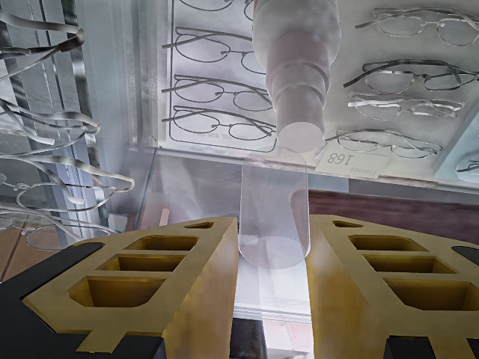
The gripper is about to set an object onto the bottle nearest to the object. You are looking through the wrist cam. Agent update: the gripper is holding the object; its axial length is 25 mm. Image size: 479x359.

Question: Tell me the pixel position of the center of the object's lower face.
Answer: (274, 168)
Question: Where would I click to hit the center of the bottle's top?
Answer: (300, 138)
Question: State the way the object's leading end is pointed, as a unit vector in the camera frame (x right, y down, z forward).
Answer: [0.05, -0.76, 0.65]
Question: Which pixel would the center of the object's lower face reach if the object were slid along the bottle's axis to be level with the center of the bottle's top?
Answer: (274, 145)
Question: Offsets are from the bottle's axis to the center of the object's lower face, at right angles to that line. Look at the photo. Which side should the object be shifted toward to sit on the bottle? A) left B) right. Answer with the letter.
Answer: B
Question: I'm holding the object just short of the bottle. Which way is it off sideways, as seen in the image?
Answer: Left.
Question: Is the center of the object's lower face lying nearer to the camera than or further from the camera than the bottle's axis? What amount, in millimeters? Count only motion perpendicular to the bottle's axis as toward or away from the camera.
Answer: 2 mm further
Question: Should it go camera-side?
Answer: Yes.
